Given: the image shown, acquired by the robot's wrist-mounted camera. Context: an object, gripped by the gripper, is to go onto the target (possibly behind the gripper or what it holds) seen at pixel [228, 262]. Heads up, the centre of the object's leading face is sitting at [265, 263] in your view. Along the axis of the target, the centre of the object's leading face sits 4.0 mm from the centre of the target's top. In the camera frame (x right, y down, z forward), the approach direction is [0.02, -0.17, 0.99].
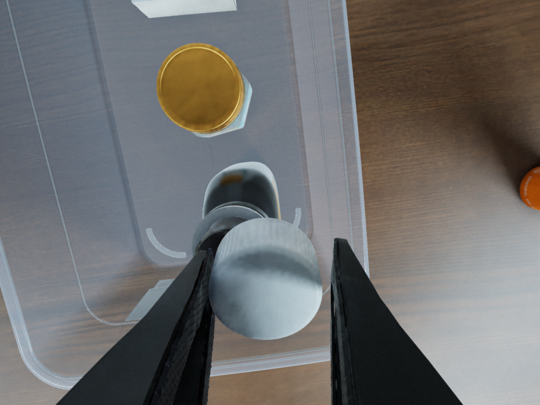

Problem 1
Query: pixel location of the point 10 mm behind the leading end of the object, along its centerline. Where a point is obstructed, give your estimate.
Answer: [265, 282]
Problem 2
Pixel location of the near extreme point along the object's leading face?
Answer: [278, 218]
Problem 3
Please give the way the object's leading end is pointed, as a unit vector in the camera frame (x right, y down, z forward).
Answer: [0.00, -0.38, 0.93]
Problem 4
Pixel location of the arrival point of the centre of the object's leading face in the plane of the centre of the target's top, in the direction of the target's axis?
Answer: [266, 258]
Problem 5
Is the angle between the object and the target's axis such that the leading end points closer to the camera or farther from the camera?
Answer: Closer
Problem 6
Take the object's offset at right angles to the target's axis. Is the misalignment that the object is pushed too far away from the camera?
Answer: No
